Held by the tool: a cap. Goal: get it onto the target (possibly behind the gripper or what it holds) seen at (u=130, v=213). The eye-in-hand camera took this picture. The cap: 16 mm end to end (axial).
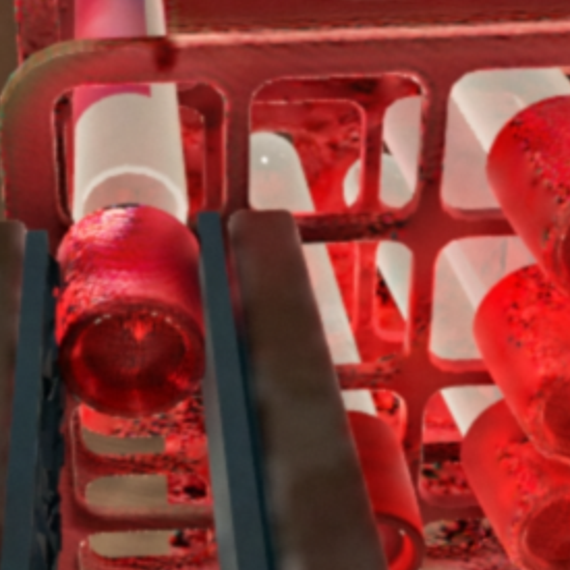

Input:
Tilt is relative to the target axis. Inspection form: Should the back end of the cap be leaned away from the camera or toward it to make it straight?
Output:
The back end should be leaned 2° away from the camera.
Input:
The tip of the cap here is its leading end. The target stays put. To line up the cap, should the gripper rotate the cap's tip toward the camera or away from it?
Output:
Rotate the tip 2° toward the camera.
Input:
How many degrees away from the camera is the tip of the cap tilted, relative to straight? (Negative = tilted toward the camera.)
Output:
2°
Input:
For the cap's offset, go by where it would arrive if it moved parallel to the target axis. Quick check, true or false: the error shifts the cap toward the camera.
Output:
False
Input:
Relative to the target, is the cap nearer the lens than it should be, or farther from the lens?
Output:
Farther
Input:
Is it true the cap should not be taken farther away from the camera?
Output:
Yes
